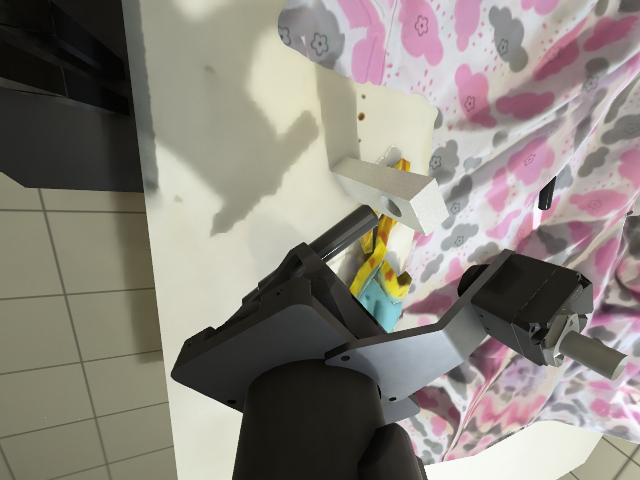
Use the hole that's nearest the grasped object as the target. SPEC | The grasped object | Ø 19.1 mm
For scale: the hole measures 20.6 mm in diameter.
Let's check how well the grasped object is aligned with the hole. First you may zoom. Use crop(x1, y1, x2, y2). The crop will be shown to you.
crop(280, 160, 410, 290)
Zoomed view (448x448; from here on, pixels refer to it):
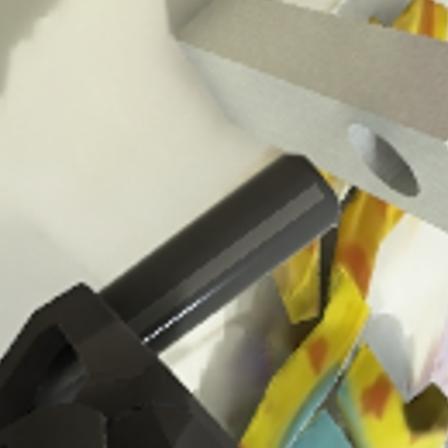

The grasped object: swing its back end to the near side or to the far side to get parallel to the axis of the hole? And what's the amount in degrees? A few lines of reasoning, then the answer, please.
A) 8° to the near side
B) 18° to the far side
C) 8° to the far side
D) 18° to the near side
If it were straight, the grasped object would be seen about 75° from end-on
It's seen about 83° from end-on
Its back end leans 83 - 75 = 8° to the far side, so its leading end points to the near side
Answer: A

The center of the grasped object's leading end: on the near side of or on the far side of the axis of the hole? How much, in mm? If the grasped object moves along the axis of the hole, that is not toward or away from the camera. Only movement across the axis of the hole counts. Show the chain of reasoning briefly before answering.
Leading end at (320,179), hole at (383,161)
Gap along the axis ≈ 12.7 mm
Pushed straight in, it lands at (364,140)
Its miss has a component of 1.0 px to the near side
Scale that way ≈ 1.57 px/mm
Offset = 1.0 / 1.57 = 0.6 mm
Answer: 0.6 mm to the near side

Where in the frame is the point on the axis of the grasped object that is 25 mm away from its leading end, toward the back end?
(226,250)

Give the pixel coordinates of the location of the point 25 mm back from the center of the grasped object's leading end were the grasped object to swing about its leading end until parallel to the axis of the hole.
(234,258)
